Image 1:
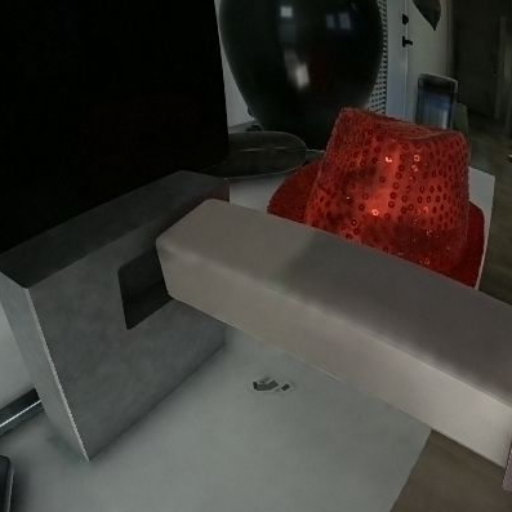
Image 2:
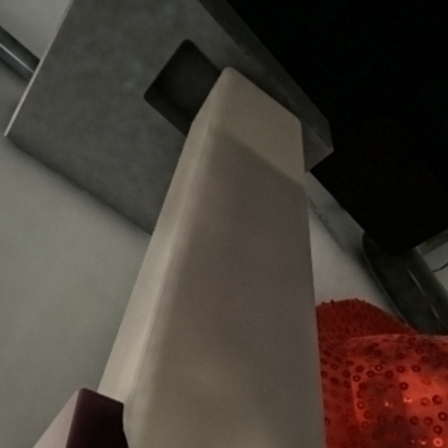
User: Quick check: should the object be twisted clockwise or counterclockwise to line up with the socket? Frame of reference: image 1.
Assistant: clockwise
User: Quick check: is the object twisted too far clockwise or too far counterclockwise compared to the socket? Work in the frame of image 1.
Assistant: counterclockwise
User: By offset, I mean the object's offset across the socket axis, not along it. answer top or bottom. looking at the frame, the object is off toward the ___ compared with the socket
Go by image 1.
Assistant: top
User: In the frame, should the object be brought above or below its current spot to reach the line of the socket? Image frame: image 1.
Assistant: Below
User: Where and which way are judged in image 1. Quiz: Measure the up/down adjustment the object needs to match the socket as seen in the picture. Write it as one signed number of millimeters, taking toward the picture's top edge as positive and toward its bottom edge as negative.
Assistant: -16.5 mm
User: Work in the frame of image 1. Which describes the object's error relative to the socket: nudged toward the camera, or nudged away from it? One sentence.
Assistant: It's nudged away from the camera.
